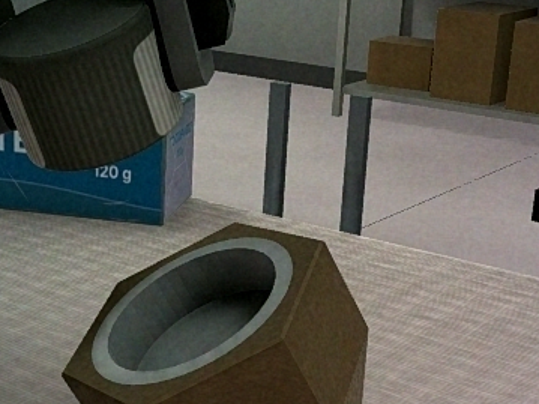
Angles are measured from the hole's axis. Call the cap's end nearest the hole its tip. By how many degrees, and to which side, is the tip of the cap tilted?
10° to the left
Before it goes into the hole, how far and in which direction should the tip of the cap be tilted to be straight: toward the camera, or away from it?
6° toward the camera
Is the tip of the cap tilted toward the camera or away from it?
away
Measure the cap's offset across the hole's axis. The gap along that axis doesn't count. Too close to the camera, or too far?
Too far.
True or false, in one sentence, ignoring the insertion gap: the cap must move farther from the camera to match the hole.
False, it must not move farther from the camera.
